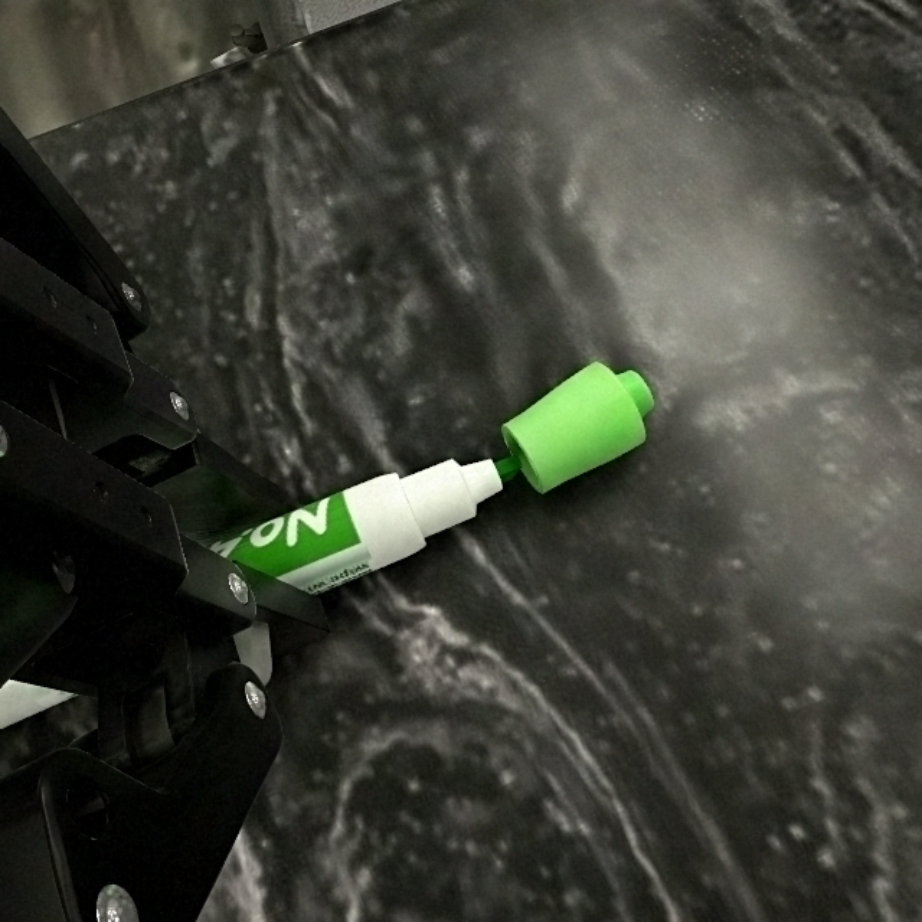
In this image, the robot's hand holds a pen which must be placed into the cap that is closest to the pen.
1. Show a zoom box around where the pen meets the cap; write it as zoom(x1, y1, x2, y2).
zoom(400, 380, 620, 600)
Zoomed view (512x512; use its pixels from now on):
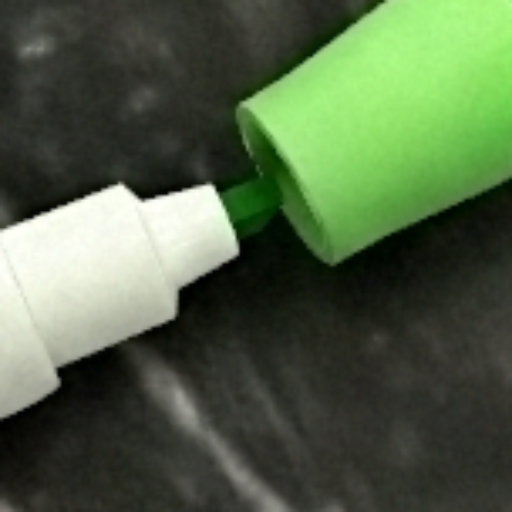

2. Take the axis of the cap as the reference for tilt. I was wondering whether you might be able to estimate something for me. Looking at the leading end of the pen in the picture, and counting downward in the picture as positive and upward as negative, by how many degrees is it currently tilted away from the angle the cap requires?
+8°

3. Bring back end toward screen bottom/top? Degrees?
Toward screen bottom, 8°

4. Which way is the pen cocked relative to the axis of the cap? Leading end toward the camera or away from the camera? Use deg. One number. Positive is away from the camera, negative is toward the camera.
-3

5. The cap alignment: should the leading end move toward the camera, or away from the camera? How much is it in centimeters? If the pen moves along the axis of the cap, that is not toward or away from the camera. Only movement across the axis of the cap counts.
0.0 cm

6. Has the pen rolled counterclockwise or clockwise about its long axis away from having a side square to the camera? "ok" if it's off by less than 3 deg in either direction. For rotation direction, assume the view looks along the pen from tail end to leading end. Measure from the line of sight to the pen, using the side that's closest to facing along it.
counterclockwise
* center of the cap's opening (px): (283, 186)
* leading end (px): (279, 192)
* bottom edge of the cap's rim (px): (323, 252)
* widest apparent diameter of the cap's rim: 153 px
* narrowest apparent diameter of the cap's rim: 27 px
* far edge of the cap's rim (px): (272, 192)
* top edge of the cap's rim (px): (244, 120)
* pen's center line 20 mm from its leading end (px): (58, 282)

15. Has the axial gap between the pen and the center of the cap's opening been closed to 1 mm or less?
yes
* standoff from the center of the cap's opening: 0.0 cm
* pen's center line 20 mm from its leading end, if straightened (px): (74, 313)
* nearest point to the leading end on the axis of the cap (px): (278, 189)
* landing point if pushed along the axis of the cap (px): (284, 189)
